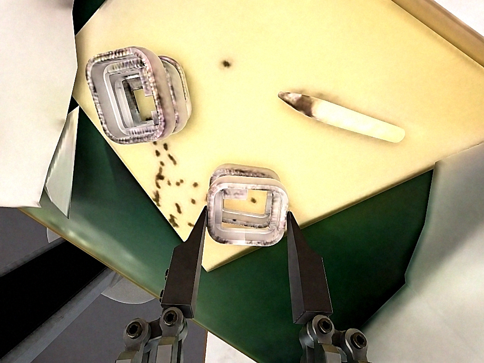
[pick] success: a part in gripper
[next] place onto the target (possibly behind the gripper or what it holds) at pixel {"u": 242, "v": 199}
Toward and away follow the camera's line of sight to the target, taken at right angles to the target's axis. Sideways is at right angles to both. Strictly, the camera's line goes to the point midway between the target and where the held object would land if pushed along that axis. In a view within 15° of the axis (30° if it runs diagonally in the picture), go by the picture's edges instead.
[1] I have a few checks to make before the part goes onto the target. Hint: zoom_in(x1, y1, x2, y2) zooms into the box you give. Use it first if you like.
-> zoom_in(170, 110, 330, 270)
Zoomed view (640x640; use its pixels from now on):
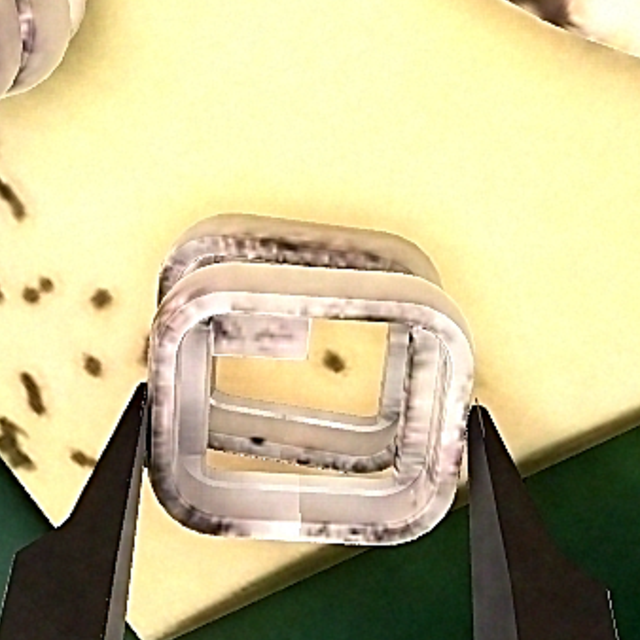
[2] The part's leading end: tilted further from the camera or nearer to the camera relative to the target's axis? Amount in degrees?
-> 7 degrees further
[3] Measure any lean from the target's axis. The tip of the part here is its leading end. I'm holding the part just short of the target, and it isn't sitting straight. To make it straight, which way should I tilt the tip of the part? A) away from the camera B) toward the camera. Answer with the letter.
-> B
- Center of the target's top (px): (289,358)
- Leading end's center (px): (306,392)
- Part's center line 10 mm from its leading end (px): (309,419)
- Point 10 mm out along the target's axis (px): (276,384)
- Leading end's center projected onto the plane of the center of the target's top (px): (315,369)
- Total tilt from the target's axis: 13 degrees
